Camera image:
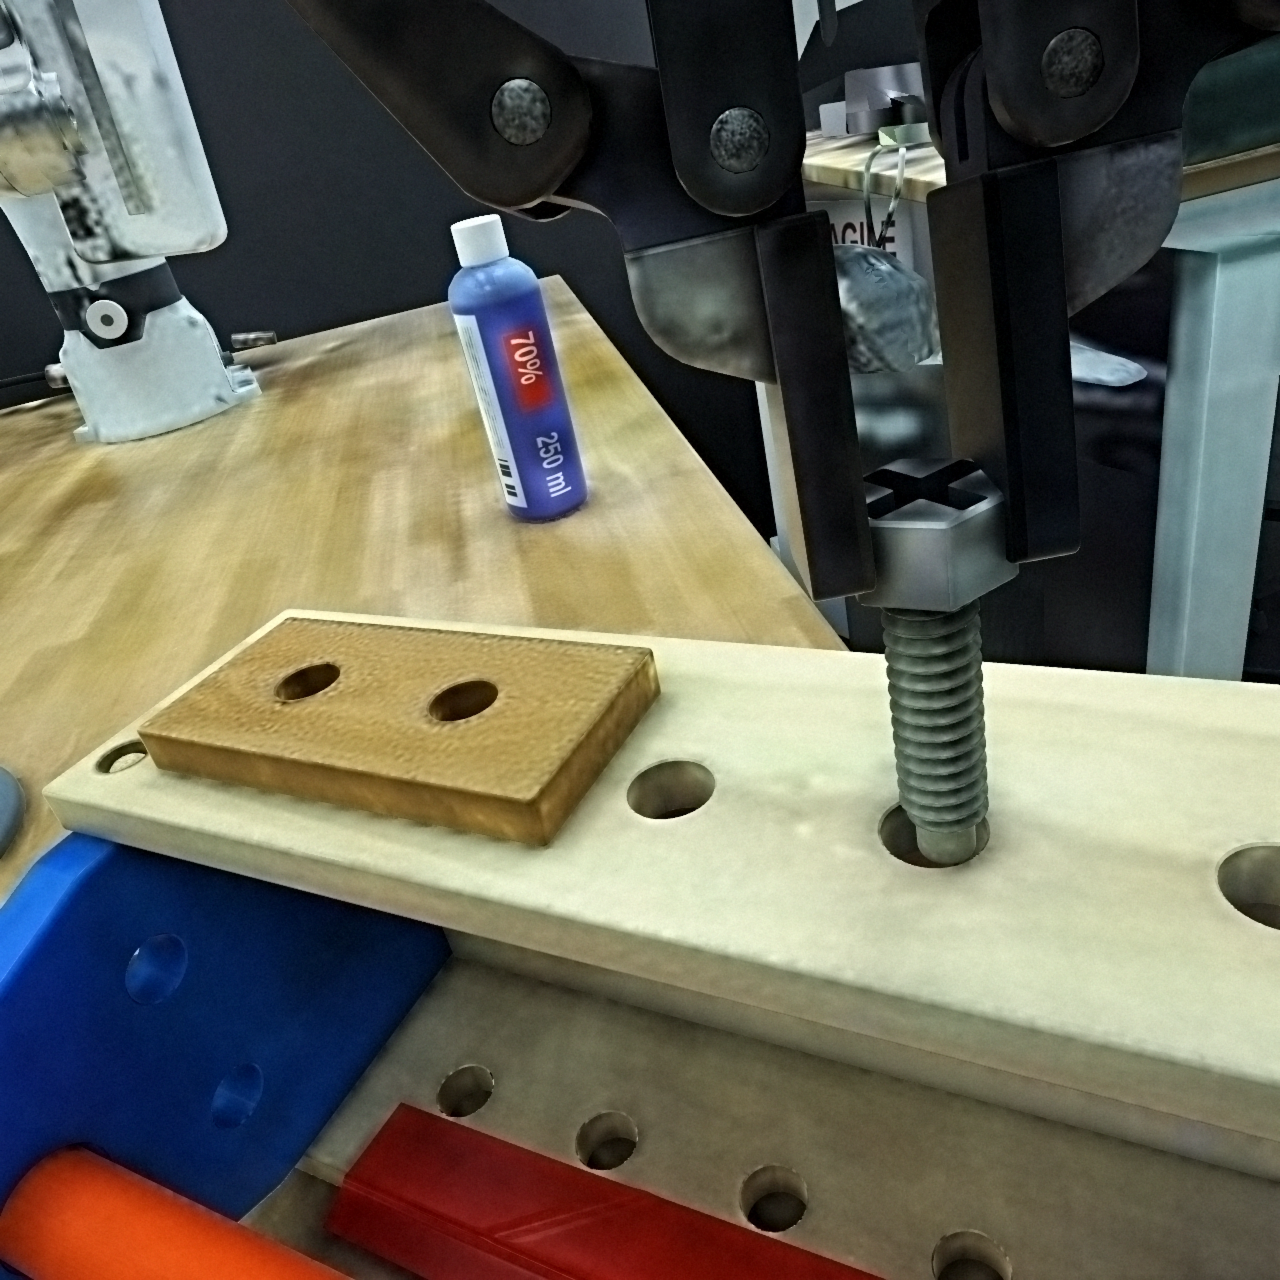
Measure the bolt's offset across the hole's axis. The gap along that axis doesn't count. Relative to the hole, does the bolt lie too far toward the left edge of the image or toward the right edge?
It lies too far toward the right edge.
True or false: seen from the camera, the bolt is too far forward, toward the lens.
True
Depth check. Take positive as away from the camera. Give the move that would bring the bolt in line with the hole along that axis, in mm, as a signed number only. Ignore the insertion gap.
+3.7
